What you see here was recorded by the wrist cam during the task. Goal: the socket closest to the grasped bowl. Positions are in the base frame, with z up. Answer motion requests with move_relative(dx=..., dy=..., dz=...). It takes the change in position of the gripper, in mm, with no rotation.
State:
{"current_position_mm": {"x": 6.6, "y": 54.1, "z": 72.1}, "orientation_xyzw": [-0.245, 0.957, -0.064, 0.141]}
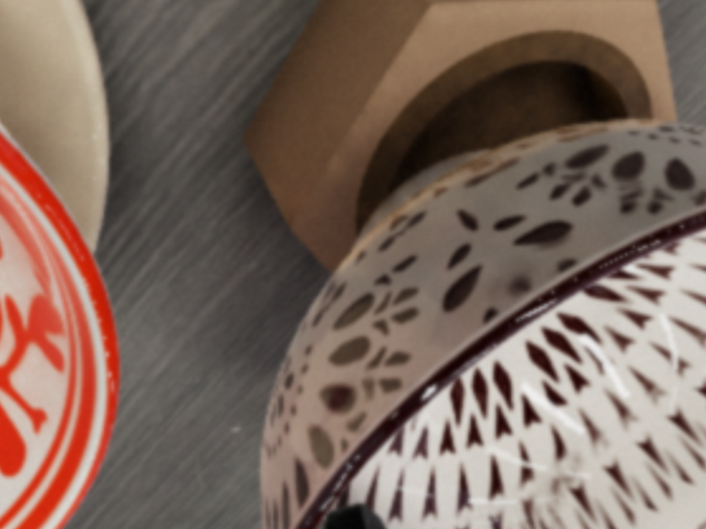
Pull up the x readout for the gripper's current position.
6.6

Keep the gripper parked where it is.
move_relative(dx=0.0, dy=0.0, dz=0.0)

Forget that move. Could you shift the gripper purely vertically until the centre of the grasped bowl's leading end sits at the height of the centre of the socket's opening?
move_relative(dx=0.0, dy=0.0, dz=-1.6)
